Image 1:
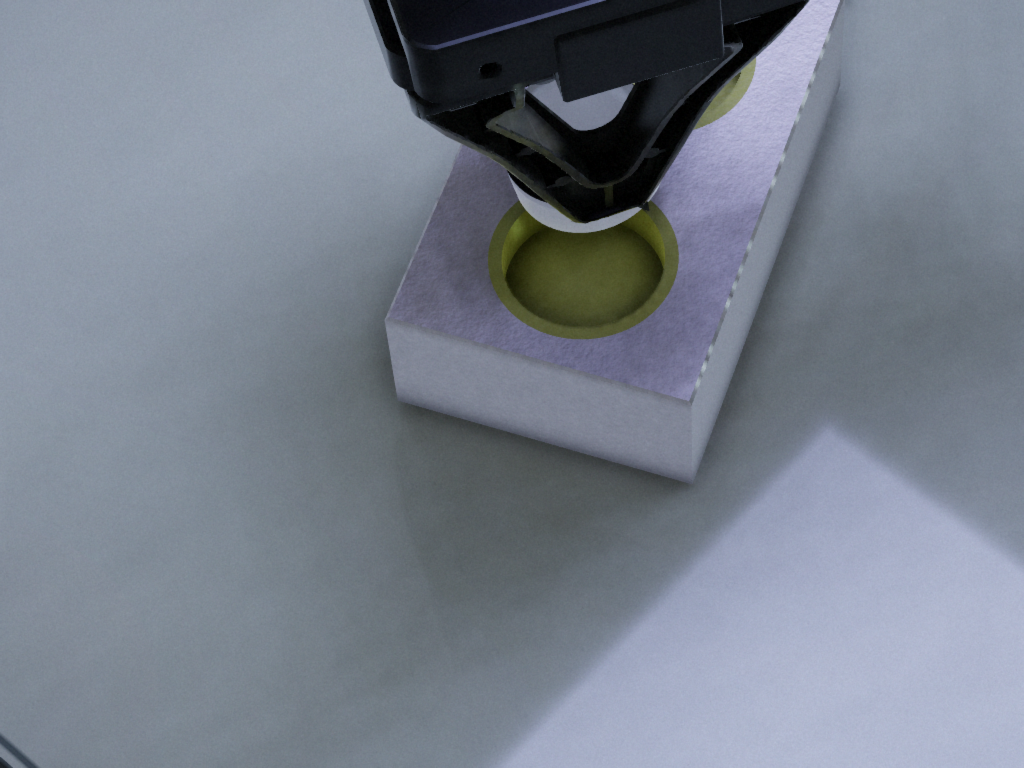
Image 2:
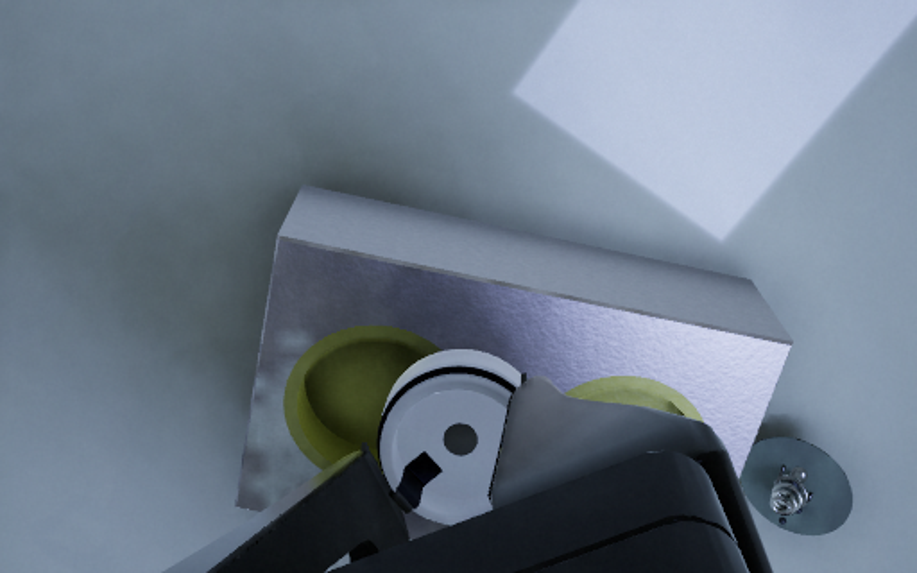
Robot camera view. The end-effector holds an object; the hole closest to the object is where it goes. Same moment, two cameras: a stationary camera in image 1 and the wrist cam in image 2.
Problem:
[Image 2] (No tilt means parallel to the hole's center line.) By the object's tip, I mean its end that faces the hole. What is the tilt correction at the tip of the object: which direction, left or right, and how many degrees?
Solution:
Left, 3°

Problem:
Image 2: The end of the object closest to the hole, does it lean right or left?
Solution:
It leans right.

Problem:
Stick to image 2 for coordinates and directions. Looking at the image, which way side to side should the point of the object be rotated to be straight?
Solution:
Left

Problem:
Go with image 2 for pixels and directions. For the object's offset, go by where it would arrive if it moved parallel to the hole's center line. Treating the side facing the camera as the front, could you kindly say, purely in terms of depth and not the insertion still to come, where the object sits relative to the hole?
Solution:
In front of it

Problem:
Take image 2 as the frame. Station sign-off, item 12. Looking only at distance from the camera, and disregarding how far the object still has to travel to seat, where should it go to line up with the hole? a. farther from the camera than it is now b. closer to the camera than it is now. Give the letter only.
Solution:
a

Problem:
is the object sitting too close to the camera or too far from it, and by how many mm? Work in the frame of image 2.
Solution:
too close to the camera, 1.6 mm

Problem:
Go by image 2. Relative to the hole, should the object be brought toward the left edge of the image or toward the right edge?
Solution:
It should be brought toward the left edge.

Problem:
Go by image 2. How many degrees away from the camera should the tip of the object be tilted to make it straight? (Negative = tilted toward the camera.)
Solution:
-10°
